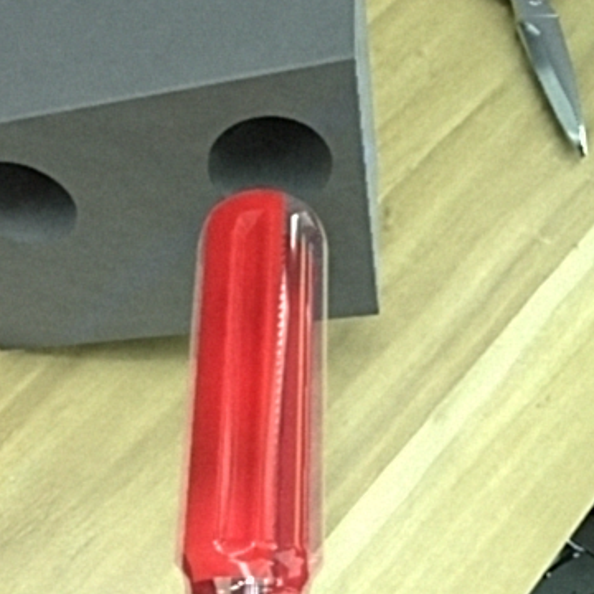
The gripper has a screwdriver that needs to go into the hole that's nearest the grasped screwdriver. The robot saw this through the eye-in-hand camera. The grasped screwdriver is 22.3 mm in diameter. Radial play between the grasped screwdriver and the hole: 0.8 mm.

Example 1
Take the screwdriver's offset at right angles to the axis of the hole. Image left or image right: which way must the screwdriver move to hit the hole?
Image right

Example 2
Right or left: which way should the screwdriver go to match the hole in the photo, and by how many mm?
Right, 0.7 mm

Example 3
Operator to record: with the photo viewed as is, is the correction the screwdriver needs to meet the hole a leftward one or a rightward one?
Rightward

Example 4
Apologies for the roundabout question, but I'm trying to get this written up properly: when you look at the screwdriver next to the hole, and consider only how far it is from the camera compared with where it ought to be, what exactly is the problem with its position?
It's too close to the camera
